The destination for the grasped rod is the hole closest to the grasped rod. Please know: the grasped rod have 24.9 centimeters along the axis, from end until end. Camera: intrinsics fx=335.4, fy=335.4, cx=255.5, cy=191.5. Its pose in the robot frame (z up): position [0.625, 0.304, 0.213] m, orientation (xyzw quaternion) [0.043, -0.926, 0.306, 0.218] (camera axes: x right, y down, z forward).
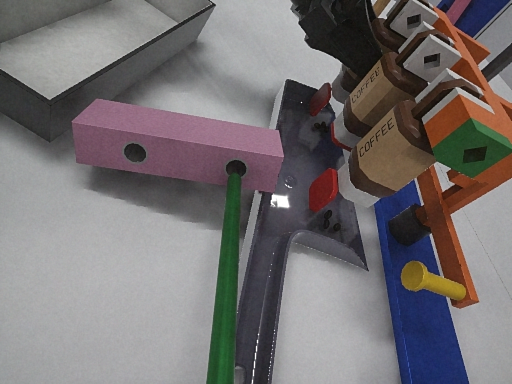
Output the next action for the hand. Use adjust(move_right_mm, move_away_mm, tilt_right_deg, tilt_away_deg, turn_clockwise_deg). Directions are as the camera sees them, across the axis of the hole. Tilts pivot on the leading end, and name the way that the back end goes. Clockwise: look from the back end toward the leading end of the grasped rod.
adjust(0.6, -3.0, 1, 1, 0)

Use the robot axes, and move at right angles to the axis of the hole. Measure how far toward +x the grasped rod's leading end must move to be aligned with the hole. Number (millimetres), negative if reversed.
0.4

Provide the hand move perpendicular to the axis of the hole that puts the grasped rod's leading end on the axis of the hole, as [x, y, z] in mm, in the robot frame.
[0.4, -1.0, 2.9]

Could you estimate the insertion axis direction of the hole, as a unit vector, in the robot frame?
[-0.17, -0.94, -0.30]

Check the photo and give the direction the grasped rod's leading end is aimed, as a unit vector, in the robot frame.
[-0.18, -0.93, -0.31]

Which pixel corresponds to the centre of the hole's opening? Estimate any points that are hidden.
(236, 169)

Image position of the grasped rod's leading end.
(235, 174)

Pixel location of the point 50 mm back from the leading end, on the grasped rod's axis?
(231, 220)

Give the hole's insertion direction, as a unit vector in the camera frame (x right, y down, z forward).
[-0.03, -0.56, 0.83]

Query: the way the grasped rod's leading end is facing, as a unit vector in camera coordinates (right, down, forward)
[-0.02, -0.55, 0.84]

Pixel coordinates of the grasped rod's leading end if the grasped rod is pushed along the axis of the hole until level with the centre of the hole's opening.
(235, 172)

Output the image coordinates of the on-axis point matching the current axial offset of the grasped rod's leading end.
(236, 170)
